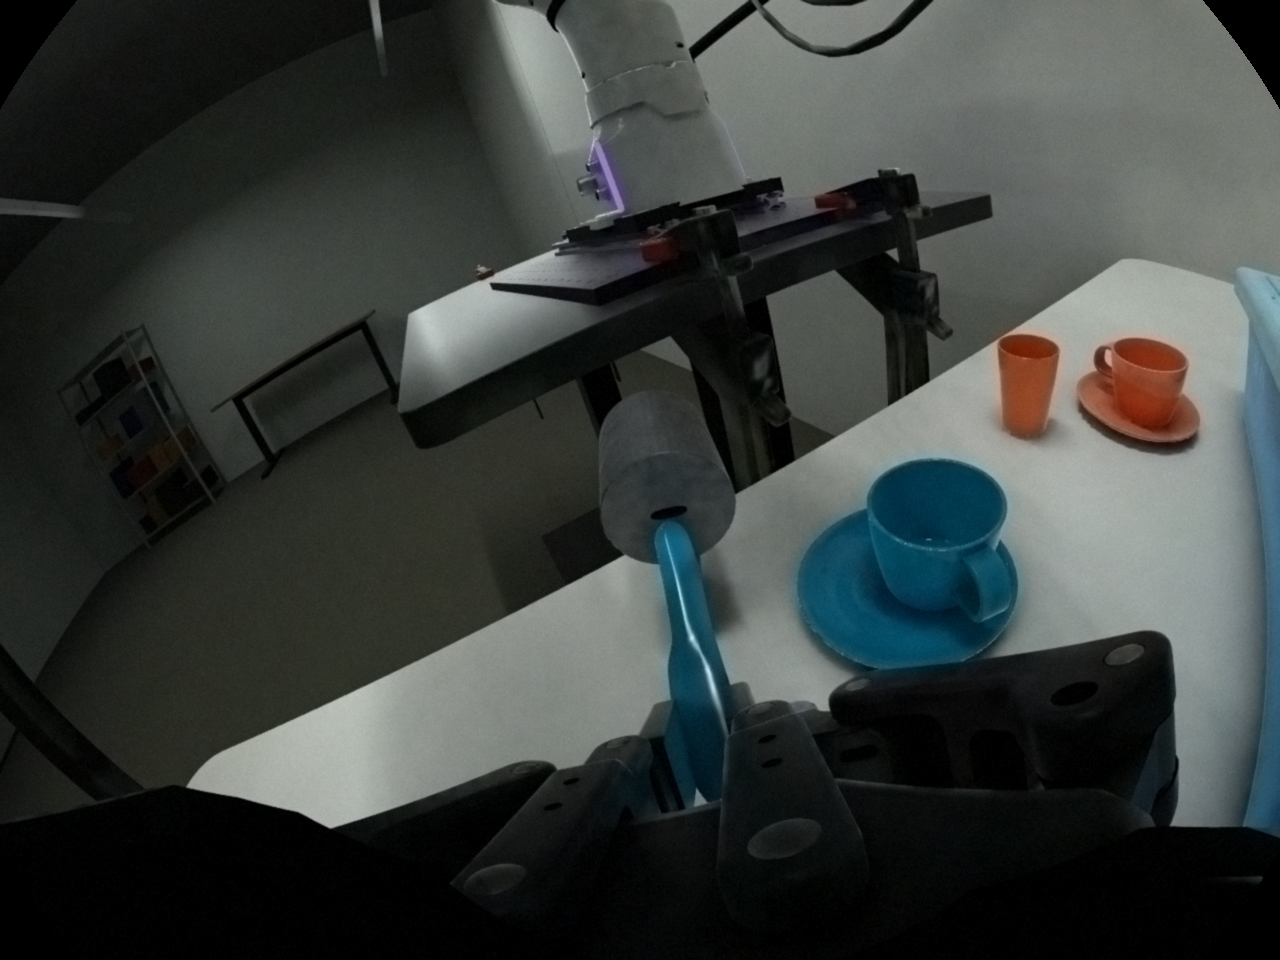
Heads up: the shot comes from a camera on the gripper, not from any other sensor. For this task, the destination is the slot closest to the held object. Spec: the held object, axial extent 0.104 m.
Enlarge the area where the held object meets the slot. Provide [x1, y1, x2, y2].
[610, 490, 760, 640]
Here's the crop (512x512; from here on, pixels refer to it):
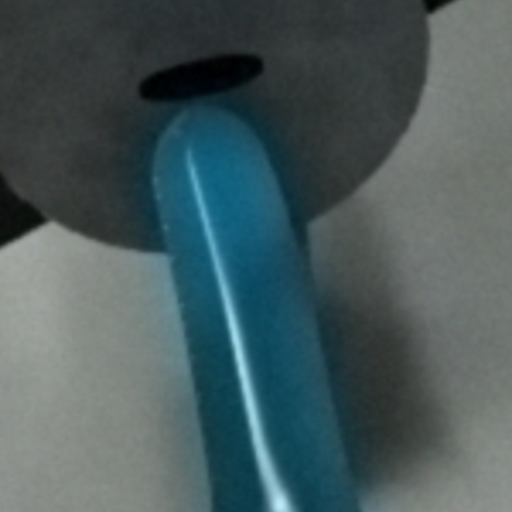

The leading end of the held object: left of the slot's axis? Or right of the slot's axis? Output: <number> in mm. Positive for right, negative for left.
-1.1

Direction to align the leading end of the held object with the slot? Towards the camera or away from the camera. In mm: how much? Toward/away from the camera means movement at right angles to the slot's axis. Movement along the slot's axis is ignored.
1.9 mm towards

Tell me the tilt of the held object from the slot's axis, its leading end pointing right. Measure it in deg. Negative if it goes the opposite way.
-1

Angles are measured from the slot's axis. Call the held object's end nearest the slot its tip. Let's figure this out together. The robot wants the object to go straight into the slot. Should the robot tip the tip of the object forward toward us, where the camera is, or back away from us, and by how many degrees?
Back away from us, 12 degrees.

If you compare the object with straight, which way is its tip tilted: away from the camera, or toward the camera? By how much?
Toward the camera, 12 degrees

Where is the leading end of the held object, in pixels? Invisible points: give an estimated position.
(196, 111)

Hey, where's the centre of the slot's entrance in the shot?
(201, 78)

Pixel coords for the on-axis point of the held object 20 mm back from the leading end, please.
(231, 267)

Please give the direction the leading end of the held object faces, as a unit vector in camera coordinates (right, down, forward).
[-0.13, -0.67, 0.73]

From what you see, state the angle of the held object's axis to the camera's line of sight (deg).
48

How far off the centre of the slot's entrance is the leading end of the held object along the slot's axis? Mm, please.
2.8 mm

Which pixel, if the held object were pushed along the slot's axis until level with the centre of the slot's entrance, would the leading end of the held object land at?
(193, 95)

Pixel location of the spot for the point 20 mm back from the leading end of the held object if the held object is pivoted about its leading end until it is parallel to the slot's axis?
(221, 238)
